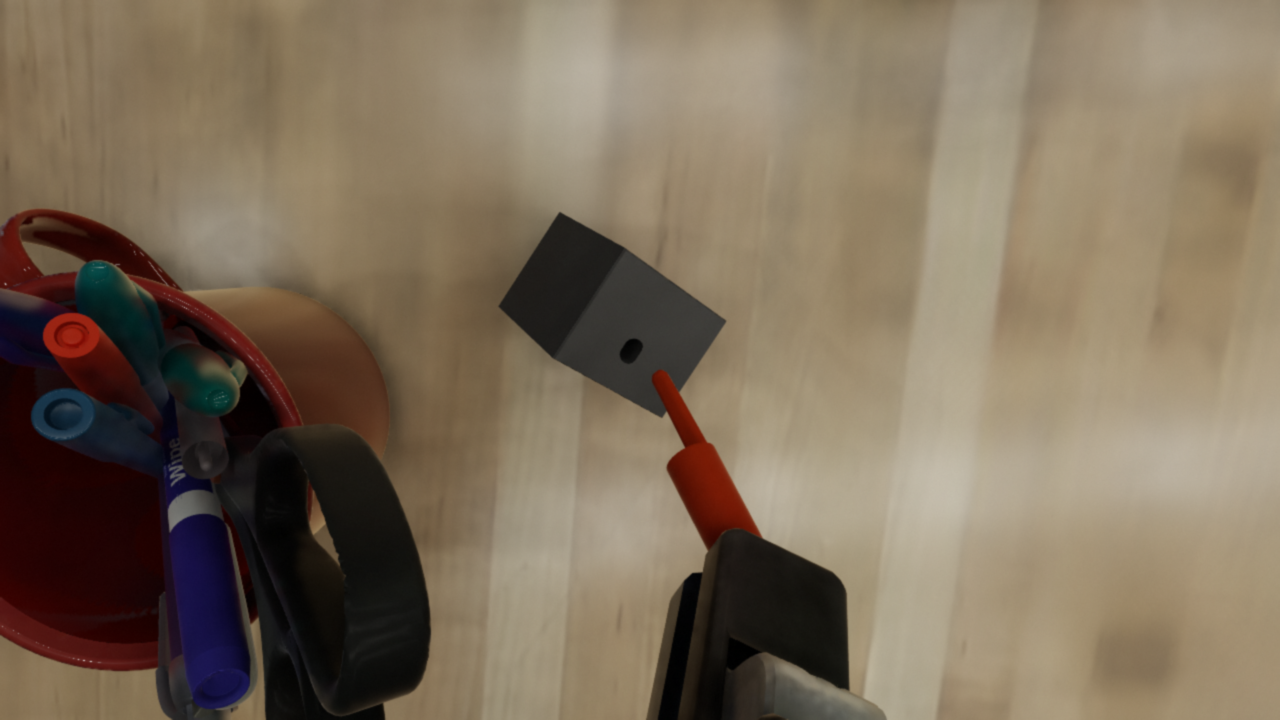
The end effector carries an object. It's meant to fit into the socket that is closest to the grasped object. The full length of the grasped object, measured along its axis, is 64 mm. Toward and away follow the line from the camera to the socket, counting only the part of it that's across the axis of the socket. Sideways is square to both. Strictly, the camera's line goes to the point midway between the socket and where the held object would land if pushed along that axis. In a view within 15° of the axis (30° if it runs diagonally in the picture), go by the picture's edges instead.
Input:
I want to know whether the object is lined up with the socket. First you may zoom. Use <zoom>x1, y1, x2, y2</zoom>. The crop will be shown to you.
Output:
<zoom>530, 250, 800, 520</zoom>
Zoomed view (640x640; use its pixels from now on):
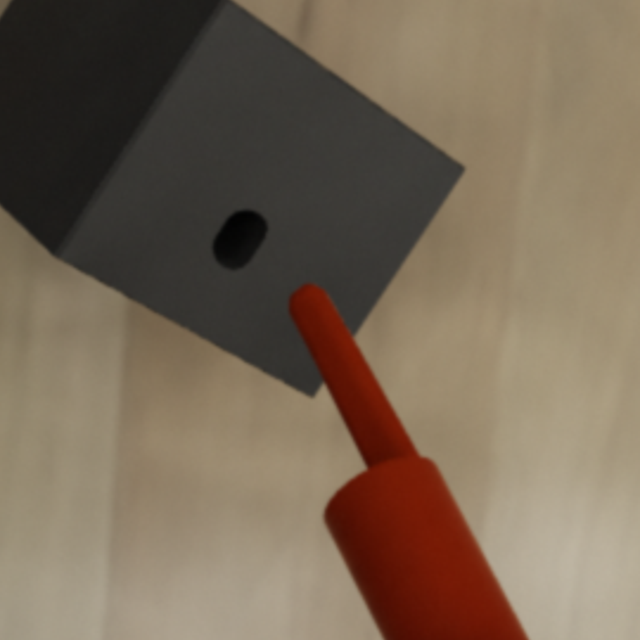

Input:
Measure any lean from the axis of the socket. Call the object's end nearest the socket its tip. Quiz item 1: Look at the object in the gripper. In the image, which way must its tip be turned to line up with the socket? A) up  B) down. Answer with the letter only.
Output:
B

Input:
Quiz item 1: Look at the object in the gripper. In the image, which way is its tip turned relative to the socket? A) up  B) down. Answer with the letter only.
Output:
A

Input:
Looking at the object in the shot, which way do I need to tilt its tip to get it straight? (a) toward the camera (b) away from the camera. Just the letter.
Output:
b

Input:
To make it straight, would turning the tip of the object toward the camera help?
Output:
No

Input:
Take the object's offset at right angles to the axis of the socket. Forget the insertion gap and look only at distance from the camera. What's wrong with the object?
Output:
Too close to the camera.

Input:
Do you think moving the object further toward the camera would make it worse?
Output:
Yes

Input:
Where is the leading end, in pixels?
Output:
(301,291)

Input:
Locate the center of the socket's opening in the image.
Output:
(239,239)

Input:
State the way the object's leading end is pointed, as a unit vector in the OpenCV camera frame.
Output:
[-0.38, -0.72, 0.58]

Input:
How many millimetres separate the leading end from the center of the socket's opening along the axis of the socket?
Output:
22.0 mm

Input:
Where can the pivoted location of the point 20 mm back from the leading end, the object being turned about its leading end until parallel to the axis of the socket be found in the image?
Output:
(432,392)

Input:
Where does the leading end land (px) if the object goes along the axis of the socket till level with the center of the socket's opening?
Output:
(186,202)
